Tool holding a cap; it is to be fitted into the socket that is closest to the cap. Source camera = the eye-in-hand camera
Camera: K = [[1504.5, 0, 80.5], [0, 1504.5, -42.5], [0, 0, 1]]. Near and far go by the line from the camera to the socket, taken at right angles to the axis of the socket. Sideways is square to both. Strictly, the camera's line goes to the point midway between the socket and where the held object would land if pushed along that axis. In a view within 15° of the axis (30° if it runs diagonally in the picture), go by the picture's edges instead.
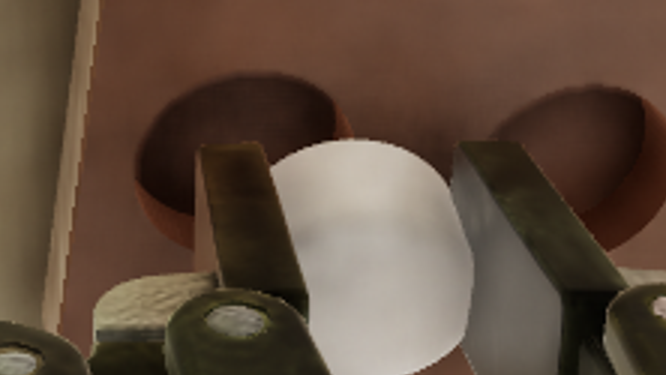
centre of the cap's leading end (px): [347, 225]
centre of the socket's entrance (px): [245, 166]
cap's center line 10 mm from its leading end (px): [361, 281]
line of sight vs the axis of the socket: 34 degrees
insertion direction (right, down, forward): [-0.13, -0.39, 0.91]
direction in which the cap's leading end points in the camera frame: [0.01, -0.45, 0.89]
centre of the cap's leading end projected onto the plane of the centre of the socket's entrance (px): [329, 191]
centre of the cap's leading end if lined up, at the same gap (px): [260, 200]
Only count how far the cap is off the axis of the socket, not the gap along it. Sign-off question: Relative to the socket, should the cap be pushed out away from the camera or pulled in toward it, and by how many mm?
In toward the camera, 8.2 mm
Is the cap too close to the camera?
No.
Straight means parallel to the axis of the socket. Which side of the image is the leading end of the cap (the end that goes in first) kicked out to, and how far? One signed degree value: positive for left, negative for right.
-8°
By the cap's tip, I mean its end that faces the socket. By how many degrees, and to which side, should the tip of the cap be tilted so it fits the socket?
8° to the left
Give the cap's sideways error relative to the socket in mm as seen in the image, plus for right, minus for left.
+7.6 mm
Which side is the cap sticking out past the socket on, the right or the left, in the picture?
right
